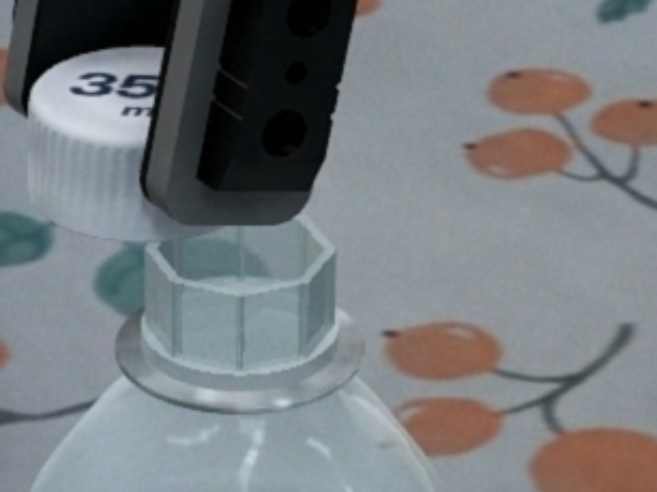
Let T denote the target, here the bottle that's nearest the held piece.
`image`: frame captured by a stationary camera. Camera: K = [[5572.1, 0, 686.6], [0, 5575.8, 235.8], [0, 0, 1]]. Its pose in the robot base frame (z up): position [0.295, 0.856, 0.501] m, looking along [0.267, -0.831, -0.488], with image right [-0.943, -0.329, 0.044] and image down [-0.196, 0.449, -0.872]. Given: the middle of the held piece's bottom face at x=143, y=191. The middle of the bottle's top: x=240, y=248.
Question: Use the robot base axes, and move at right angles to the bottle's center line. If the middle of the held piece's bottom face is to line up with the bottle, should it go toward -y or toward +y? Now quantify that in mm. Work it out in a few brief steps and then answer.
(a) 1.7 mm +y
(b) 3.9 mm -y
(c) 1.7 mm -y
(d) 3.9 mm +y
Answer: Move to the right ≈ 12.5 mm, along [-0.92, -0.40, 0.00]
Move away from the viewer ≈ -9.7 mm, along [0.40, -0.92, 0.00]
y: 12.5 × -0.4 + -9.7 × -0.92 = 3.9 mm
=> d
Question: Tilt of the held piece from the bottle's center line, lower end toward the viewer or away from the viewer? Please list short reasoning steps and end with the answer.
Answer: Lower end at x=143, y=191
10 mm back along its center line: x=143, y=122
If it were straight, that would be at x=143, y=124
The difference has a component of 1.4 px away from the viewer
At about 3.65 px/mm, that's 1.4 / 3.65 = 0.4 mm
Its top leans asin(0.4 / 10) = 2° that way, so its lower end points toward the viewer
=> toward
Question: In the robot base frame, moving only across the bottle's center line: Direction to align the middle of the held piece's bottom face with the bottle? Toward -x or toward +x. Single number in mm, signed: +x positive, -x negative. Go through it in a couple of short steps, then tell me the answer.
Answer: Move to the right ≈ 12.5 mm, along [-0.92, -0.40, 0.00]
Move away from the viewer ≈ -9.7 mm, along [0.40, -0.92, 0.00]
x: 12.5 × -0.92 + -9.7 × 0.4 = -15.4 mm
=> -15.4
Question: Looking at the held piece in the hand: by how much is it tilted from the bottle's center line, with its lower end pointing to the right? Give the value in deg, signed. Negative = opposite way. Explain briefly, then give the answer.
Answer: Lower end at x=143, y=191
10 mm back along its center line: x=143, y=122
If it were straight, that would be at x=143, y=124
The difference has a component of 0.3 px to the right
At about 7.77 px/mm, that's 0.3 / 7.77 = 0.0 mm
Its top leans asin(0.0 / 10) = 0° that way
=> 0
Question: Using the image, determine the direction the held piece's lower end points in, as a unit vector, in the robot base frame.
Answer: [-0.01, 0.04, -1.00]
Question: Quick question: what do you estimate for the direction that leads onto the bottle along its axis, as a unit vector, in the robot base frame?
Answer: [0.00, 0.00, -1.00]
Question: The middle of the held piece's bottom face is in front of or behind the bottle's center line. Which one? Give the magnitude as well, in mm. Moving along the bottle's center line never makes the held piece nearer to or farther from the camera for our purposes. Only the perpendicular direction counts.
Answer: 9.7 mm behind
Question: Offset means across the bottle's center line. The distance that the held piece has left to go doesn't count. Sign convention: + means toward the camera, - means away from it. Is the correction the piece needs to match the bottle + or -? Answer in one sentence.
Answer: The correction is +.
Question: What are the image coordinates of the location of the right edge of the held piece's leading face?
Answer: x=257, y=192
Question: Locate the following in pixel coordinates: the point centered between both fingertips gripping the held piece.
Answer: x=159, y=117
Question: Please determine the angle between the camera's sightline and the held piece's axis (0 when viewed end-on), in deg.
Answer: 63
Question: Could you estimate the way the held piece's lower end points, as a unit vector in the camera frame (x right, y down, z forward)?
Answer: [-0.04, 0.89, 0.45]
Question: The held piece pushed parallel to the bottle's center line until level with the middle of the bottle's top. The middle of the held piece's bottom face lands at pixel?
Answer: x=143, y=212
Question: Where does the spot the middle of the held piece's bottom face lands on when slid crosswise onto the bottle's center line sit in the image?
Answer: x=240, y=228
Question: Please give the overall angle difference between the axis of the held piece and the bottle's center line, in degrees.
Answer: 2
